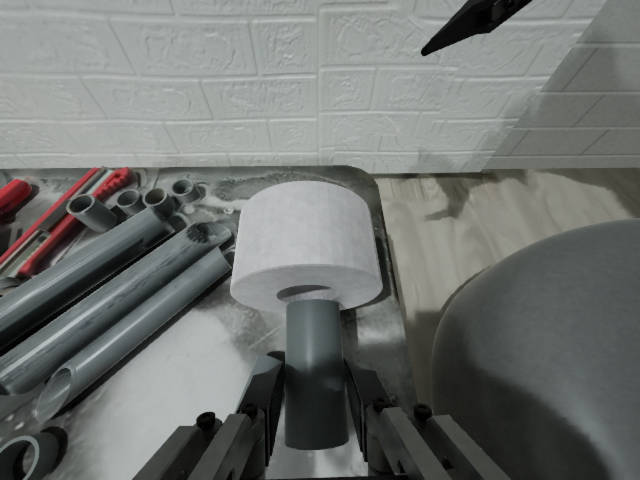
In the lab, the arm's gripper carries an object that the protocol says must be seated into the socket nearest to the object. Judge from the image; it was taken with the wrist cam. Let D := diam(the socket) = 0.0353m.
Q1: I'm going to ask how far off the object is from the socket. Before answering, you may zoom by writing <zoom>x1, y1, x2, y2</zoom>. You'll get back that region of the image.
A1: <zoom>190, 220, 430, 460</zoom>
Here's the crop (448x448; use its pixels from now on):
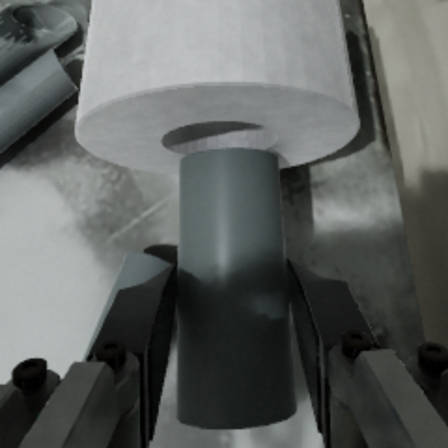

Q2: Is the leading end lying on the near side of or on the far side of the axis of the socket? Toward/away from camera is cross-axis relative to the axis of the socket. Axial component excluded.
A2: Far side

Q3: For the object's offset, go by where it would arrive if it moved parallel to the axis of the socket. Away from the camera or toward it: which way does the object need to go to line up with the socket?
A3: toward

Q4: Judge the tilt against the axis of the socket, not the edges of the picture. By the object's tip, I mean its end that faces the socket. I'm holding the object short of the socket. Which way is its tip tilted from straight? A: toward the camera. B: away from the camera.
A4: A

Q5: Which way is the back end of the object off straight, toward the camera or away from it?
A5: Away from the camera, by 3°.

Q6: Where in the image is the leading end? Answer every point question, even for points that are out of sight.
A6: [229, 159]

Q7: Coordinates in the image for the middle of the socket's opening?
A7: [219, 141]

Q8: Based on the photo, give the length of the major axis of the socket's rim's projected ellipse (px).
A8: 116 px

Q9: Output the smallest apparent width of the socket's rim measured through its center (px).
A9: 36 px

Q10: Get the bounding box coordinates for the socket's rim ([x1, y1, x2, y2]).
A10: [161, 121, 277, 157]

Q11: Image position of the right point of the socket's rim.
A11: [277, 139]

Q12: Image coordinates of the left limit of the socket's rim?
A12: [161, 143]

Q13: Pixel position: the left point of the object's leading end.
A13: [179, 161]

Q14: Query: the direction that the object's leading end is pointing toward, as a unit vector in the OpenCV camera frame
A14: [-0.04, -0.90, 0.44]

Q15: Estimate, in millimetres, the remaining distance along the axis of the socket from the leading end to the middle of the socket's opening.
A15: 1 mm

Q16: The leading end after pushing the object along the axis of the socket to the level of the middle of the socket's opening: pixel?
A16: [229, 155]
